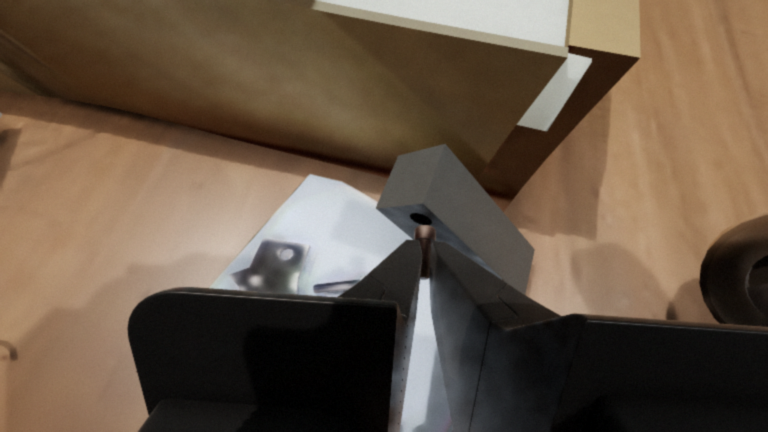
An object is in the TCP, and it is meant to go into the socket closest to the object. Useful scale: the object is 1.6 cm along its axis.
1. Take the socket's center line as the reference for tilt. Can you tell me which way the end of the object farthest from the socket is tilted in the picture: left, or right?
Right

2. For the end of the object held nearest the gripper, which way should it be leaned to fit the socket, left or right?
left

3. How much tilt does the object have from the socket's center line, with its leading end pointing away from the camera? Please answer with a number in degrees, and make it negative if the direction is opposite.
-1

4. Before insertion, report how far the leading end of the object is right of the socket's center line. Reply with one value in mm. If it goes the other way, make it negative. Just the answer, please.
2.4

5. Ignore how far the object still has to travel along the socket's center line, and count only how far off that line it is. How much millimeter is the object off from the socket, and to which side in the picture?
2.4 mm to the right
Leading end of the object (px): [425, 228]
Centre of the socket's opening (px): [420, 219]
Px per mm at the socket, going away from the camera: 1.3
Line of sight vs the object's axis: 68°
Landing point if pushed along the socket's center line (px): [427, 221]
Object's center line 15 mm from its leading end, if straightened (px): [410, 270]
